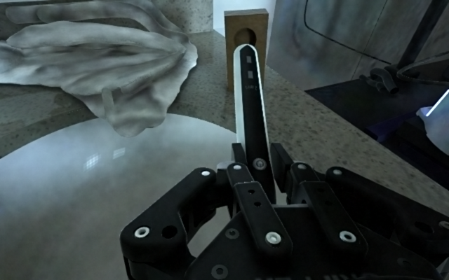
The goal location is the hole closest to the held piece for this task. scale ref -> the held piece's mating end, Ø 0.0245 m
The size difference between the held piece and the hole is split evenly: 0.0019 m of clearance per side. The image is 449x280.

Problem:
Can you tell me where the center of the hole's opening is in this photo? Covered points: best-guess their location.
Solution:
[244, 40]
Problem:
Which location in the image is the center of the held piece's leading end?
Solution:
[245, 53]
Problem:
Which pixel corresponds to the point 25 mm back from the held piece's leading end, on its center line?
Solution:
[246, 71]
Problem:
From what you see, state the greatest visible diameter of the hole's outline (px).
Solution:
25
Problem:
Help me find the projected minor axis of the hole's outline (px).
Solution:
23
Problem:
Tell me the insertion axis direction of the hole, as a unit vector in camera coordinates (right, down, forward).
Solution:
[-0.03, -0.67, 0.74]
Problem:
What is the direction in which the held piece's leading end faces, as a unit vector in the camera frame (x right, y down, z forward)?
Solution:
[-0.03, -0.89, 0.46]
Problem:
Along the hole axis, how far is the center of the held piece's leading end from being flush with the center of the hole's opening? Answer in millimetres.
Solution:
Unclear from this far: probably 47 to 77 mm. A closer look would help.
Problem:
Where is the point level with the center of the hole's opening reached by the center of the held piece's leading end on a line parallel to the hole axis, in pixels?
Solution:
[240, 36]
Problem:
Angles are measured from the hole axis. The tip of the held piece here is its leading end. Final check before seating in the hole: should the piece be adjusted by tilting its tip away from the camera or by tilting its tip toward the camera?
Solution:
It should be adjusted by tilting its tip 20° away from the camera.
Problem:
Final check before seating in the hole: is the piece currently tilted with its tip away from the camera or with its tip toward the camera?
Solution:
It is tilted with its tip 20° toward the camera.
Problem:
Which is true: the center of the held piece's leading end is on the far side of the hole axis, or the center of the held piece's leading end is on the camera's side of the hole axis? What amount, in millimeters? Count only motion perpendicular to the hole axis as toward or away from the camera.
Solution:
6.1 mm to the camera's side
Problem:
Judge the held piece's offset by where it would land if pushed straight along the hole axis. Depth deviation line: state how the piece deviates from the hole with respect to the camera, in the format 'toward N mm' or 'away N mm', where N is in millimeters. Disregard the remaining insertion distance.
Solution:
toward 6.1 mm
